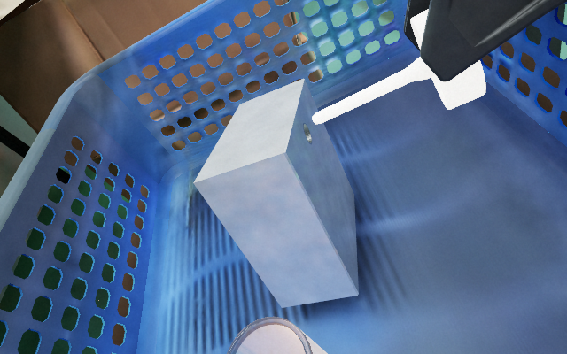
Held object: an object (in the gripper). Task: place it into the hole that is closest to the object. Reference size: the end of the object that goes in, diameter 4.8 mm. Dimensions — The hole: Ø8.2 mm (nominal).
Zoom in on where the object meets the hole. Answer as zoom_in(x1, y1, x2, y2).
zoom_in(260, 40, 390, 170)
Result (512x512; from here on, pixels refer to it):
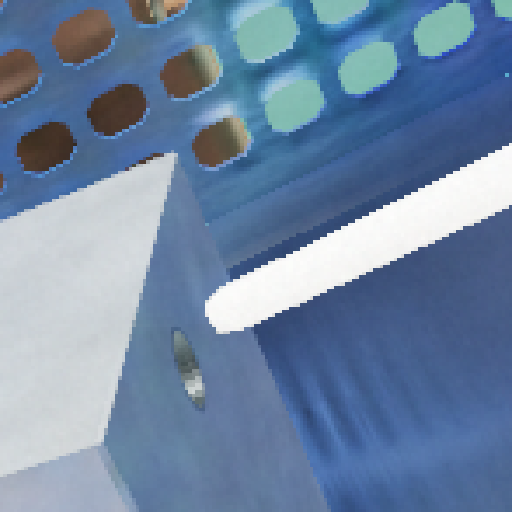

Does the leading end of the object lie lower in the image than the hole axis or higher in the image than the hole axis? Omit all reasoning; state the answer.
higher

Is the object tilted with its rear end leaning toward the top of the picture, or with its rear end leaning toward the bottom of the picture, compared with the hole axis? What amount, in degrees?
up, 6°

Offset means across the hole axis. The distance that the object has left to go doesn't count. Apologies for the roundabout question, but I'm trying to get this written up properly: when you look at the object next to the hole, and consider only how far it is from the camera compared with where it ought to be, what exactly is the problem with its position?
It's too close to the camera

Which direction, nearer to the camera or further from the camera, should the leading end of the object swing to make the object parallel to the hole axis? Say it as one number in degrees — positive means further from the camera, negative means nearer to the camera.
-3

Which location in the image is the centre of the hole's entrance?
x=189, y=369

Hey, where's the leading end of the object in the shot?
x=213, y=317

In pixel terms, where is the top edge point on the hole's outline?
x=176, y=331

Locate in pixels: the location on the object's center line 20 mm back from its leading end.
x=399, y=228

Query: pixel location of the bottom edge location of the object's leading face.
x=222, y=336

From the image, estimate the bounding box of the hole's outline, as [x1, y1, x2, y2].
[173, 331, 204, 406]

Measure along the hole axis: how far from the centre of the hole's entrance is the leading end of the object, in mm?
5.1 mm

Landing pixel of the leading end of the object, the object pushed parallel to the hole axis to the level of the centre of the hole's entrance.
x=167, y=334
